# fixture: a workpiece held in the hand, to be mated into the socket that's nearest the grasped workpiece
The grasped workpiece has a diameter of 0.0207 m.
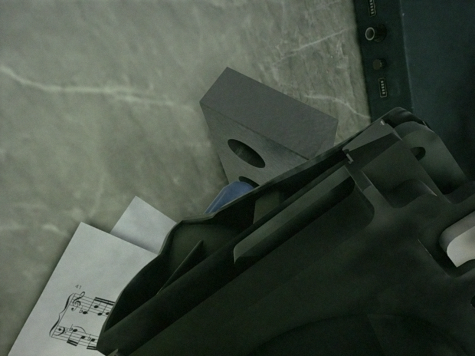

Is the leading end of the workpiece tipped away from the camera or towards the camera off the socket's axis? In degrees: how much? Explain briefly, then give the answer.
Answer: If it were straight, the workpiece would be seen about 75° from end-on
It's seen about 73° from end-on
Its rear end leans 75 - 73 = 2° towards the camera, so its leading end points away from the camera
=> 2° away
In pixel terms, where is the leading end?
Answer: (249, 188)
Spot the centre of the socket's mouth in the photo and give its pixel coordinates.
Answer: (246, 153)
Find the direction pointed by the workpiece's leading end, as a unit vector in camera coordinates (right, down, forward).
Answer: [0.58, -0.76, 0.30]
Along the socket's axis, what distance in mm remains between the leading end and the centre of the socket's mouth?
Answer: 13.8 mm
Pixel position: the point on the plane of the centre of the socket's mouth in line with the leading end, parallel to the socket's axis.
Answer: (265, 166)
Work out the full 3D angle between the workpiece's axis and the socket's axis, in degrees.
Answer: 3
